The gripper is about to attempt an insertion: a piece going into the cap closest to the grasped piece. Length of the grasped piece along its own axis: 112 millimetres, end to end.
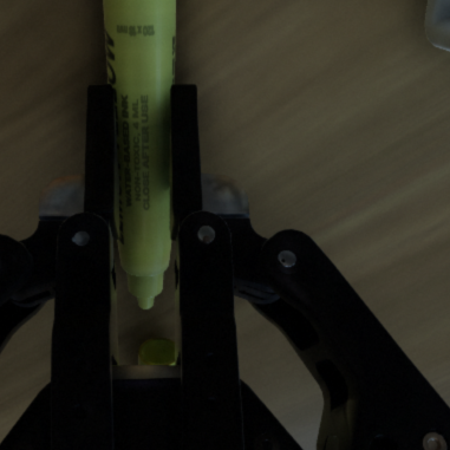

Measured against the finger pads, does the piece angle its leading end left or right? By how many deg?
0°

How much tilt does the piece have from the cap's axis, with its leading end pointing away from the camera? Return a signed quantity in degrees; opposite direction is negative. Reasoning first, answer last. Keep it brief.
If it were straight, the piece would be seen about 51° from end-on
It's seen about 52° from end-on
Its rear end leans 52 - 51 = 1° farther from the camera, so its leading end points closer to the camera
Final answer: -1

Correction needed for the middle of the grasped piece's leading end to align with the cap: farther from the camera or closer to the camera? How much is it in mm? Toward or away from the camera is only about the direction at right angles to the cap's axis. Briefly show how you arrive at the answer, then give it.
Leading end at [145, 309], cap at [159, 351]
Gap along the axis ≈ 20.4 mm
Pushed straight in, it lands at [147, 351]
Its miss has a component of 0.3 px closer to the camera
Scale that way ≈ 1.86 px/mm
Offset = 0.3 / 1.86 = 0.2 mm
Final answer: Farther, 0.2 mm
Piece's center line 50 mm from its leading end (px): [143, 176]
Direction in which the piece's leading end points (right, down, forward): [0.01, 0.84, 0.55]
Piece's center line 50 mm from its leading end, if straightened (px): [141, 177]
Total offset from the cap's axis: 4.5 mm
